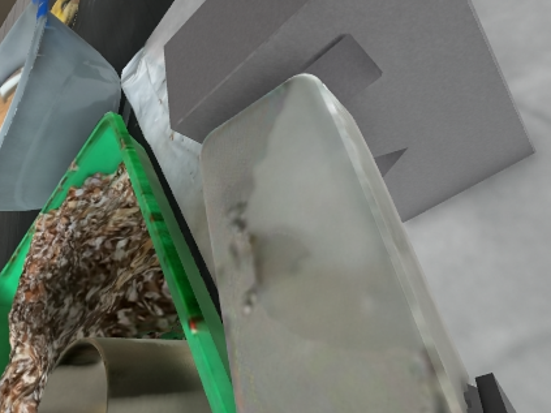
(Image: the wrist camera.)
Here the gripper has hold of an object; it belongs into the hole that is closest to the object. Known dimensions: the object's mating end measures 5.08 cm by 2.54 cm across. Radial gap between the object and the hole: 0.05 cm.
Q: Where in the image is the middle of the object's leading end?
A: [270, 120]

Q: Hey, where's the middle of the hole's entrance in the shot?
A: [305, 100]

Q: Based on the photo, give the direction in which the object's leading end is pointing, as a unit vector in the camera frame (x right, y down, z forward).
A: [-0.23, -0.83, 0.51]

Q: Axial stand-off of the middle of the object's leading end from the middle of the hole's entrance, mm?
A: 5 mm

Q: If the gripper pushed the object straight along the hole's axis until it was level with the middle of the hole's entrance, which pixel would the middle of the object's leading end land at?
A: [267, 111]

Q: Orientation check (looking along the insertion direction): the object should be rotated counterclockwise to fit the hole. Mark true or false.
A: True

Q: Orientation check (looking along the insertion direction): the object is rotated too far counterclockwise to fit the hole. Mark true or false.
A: False

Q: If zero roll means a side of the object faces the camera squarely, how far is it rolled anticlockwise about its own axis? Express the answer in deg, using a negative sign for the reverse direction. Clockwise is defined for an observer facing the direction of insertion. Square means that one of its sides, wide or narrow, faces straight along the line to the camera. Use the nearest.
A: 25

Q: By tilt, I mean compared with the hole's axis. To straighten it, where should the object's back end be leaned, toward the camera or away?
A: It should be leaned toward the camera.

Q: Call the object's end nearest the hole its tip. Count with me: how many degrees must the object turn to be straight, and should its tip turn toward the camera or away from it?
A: 3 degrees, away from the camera.
